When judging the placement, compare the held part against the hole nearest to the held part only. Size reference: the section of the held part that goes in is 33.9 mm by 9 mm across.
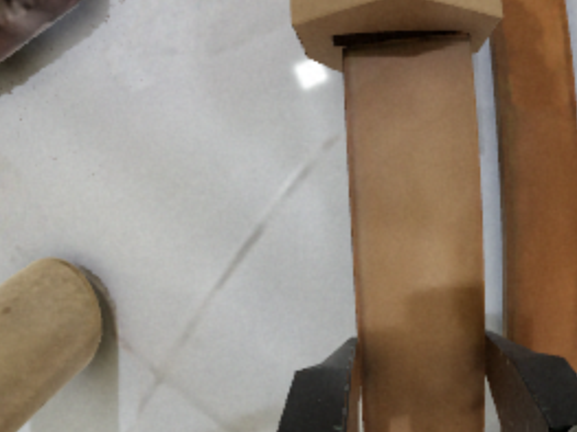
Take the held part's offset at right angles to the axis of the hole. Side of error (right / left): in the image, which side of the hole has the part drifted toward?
Right
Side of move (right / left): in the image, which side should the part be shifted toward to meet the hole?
Left
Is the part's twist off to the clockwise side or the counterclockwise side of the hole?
counterclockwise
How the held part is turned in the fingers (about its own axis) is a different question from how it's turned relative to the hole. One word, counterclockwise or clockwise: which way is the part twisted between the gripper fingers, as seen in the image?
counterclockwise
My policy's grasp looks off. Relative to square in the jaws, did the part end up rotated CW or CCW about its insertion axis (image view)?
CCW
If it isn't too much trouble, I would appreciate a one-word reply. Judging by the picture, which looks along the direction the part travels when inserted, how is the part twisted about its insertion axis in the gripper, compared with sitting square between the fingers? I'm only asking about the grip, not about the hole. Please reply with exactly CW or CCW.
CCW
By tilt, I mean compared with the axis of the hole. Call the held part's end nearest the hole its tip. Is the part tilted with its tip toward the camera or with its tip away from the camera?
It's tilted 3° with its tip away from the camera.
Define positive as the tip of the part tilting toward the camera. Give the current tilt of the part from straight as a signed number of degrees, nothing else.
-3
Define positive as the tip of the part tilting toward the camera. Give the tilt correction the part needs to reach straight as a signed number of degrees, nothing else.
3
